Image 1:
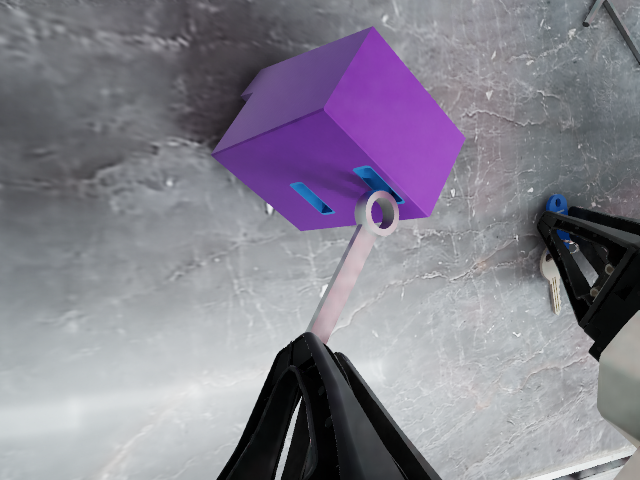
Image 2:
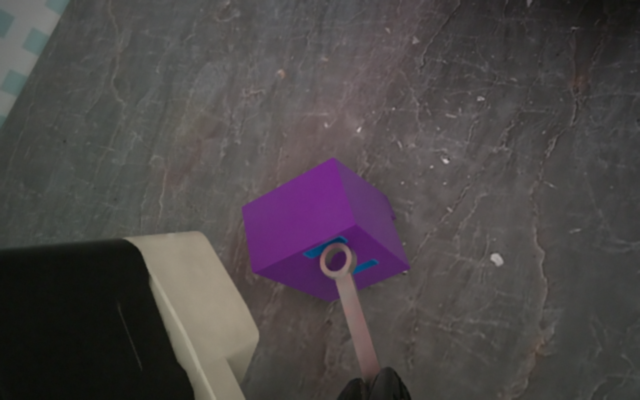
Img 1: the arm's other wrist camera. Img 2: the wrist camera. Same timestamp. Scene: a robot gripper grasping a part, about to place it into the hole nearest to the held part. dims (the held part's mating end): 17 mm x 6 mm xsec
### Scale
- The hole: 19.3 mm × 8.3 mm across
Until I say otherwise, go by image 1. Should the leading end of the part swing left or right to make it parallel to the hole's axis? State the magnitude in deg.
Right, 1 deg
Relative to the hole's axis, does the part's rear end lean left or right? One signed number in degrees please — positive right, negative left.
1
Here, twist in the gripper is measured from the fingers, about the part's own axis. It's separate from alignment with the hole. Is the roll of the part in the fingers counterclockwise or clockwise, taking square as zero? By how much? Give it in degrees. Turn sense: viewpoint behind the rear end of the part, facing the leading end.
Clockwise, 1 deg
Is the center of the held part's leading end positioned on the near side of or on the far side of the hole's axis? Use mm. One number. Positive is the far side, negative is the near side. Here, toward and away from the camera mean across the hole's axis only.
2.2
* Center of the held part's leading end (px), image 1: [386, 195]
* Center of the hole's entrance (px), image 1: [379, 186]
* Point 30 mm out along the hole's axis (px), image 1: [343, 255]
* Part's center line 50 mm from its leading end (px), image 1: [328, 316]
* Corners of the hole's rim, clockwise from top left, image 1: [354, 170], [369, 167], [403, 201], [387, 203]
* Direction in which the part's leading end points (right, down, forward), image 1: [0.43, -0.83, 0.37]
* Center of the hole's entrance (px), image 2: [325, 247]
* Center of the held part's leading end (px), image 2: [333, 245]
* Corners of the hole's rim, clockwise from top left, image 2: [304, 253], [339, 236], [346, 241], [312, 257]
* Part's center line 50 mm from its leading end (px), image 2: [366, 351]
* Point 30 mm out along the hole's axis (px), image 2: [342, 307]
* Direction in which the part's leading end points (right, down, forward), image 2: [-0.25, -0.81, 0.53]
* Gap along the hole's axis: 0.7 mm
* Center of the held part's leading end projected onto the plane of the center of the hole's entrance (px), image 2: [333, 243]
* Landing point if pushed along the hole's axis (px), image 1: [386, 193]
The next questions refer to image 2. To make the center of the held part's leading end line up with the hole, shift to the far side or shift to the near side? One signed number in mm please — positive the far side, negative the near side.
1.7
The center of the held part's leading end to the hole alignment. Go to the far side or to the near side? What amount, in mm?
Far side, 1.7 mm
